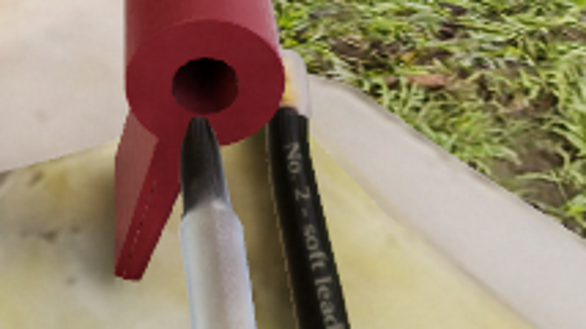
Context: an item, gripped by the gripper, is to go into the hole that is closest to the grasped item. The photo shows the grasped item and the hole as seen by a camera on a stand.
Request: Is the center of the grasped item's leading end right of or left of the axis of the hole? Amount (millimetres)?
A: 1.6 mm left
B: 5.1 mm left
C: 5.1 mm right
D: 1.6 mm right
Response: A
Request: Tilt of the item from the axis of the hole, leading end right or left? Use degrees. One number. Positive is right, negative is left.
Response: -0.5
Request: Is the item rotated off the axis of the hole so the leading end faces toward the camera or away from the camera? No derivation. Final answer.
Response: toward
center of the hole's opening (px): (205, 86)
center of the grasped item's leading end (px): (198, 122)
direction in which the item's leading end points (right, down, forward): [-0.01, -0.68, 0.73]
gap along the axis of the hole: 7.5 mm
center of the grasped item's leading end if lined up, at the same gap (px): (207, 112)
